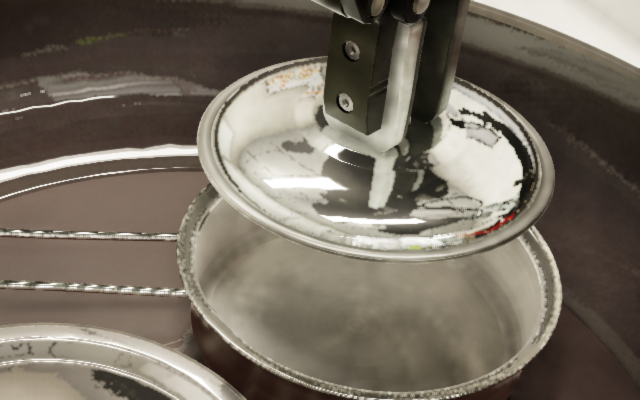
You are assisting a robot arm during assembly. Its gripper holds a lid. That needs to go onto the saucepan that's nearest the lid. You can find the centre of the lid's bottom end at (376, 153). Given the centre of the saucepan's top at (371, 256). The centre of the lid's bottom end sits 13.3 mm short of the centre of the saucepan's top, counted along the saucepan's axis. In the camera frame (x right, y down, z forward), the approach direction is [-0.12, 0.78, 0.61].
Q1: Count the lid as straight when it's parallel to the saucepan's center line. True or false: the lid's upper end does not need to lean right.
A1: false

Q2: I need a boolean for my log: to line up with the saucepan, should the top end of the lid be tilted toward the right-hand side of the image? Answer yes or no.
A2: yes

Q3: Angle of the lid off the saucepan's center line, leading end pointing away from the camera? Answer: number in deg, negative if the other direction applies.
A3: -1

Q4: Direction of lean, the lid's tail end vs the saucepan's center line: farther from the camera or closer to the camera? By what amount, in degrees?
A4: farther, 1°

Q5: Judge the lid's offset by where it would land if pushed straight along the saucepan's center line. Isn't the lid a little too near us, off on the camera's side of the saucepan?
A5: No

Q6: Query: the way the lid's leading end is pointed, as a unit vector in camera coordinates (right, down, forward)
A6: [-0.10, 0.80, 0.59]

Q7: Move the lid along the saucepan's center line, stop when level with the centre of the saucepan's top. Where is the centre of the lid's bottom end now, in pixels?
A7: (368, 193)

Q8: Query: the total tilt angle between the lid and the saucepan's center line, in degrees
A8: 2°

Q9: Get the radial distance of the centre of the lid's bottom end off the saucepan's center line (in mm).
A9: 26.3 mm
